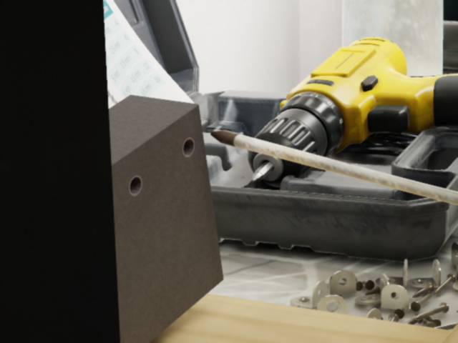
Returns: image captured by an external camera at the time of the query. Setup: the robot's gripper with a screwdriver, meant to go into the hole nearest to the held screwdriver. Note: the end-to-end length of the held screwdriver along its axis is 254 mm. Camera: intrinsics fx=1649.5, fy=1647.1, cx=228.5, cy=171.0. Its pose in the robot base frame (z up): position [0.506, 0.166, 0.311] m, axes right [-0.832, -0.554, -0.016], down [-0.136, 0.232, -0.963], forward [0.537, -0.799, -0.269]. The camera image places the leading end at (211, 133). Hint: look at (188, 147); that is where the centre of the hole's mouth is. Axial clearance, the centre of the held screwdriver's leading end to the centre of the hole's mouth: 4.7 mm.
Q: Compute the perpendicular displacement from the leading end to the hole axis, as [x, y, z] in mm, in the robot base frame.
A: [0.0, 8.9, -4.1]
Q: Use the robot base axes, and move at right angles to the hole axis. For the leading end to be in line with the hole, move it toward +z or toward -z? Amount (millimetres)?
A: -z, 4 mm
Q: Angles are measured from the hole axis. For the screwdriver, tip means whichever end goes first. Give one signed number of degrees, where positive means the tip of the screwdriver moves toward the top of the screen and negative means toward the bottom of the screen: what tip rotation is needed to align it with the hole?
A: -4
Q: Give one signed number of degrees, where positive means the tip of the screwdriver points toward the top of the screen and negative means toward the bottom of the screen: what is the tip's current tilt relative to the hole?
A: 4
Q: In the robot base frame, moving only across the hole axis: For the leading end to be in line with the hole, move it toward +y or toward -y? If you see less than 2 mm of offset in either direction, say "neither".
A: +y
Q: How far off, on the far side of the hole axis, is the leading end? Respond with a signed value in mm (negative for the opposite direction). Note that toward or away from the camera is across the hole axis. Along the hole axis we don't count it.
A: 7
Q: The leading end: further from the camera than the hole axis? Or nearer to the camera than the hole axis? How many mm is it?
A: Further, 7 mm
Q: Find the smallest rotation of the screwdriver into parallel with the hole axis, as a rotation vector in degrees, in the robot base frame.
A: [0, 4, 3]
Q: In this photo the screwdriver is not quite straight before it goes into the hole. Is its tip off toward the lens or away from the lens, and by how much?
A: Away from the lens, 2°
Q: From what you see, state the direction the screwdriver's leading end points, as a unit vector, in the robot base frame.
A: [1.00, -0.05, 0.06]
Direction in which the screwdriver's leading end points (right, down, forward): [-0.80, -0.21, 0.56]
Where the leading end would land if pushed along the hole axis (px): (201, 132)
